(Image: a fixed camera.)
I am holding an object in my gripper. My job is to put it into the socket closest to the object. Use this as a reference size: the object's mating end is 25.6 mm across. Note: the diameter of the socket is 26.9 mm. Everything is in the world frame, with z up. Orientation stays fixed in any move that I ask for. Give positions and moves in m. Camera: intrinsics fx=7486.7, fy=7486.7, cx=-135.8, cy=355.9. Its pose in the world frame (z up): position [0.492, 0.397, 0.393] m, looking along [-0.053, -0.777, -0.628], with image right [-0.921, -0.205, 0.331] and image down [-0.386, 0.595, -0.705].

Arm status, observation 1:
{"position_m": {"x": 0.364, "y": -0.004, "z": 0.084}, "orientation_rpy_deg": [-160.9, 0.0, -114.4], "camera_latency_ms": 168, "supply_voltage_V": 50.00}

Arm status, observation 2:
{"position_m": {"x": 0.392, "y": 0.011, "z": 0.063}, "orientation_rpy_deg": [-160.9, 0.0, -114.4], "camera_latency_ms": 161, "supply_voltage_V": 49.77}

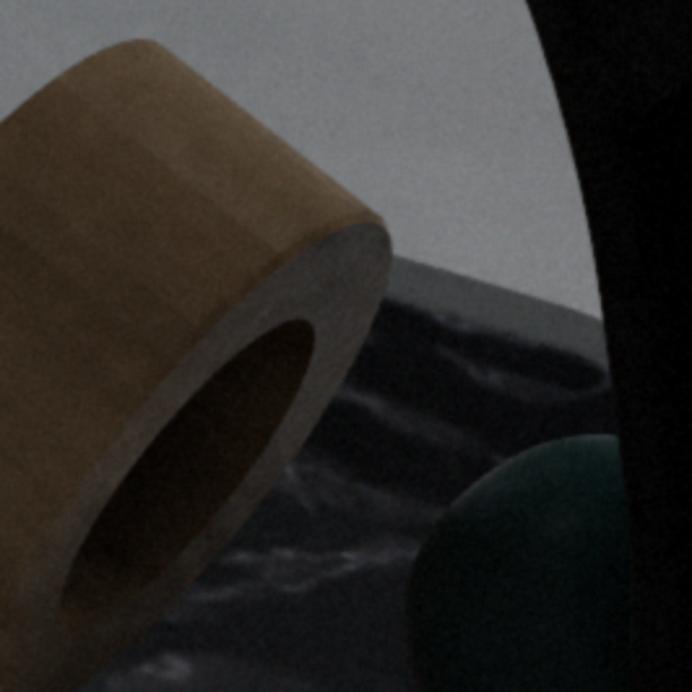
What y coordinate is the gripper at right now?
0.011
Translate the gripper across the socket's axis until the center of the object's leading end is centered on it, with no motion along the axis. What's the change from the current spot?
{"x": 0.005, "y": 0.010, "z": -0.007}
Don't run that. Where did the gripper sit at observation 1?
{"x": 0.364, "y": -0.004, "z": 0.084}
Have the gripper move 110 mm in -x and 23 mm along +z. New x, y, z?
{"x": 0.282, "y": 0.011, "z": 0.086}
